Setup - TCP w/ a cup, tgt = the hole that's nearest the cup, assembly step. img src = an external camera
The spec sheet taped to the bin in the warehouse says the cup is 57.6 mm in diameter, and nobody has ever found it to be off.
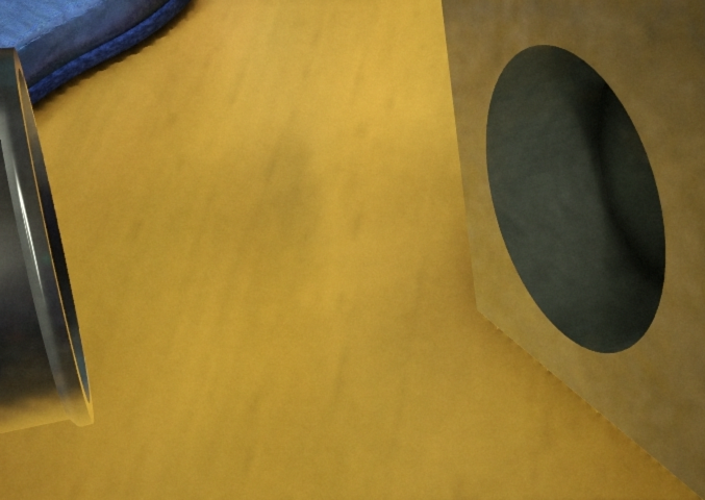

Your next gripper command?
Tilt the cup's tail end 4.5 degrees toward the bottom of the picture and 4.6 degrees to the far side, pivoting on its leading end. Shift the cup 0.016 m toward the bottom of the picture and 0.001 m to the far side. Then guide it straight in.
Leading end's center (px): [57, 239]
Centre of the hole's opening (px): [560, 203]
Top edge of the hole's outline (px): [521, 50]
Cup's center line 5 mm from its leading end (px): [21, 245]
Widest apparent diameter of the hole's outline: 317 px
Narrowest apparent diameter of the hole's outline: 162 px
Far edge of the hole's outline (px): [495, 213]
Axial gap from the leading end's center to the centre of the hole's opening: 0.087 m
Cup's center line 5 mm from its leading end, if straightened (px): [22, 247]
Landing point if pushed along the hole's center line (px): [541, 118]
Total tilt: 6.4 degrees
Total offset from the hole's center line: 0.016 m
